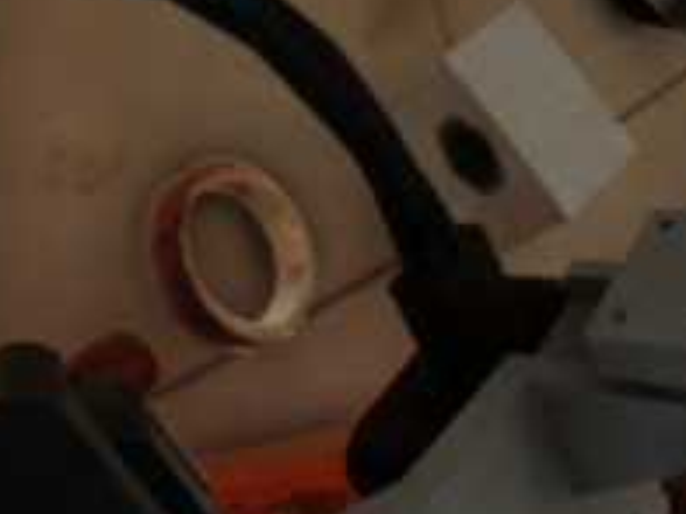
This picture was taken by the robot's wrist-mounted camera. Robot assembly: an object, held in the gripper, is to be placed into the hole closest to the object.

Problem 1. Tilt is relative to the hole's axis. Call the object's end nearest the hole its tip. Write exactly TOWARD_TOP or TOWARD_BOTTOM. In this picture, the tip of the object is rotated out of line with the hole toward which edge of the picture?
TOWARD_TOP
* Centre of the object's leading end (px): (147, 347)
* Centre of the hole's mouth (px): (469, 156)
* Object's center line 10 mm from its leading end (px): (114, 374)
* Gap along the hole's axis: 101 mm
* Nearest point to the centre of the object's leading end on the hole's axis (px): (171, 381)
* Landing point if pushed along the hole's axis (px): (447, 127)
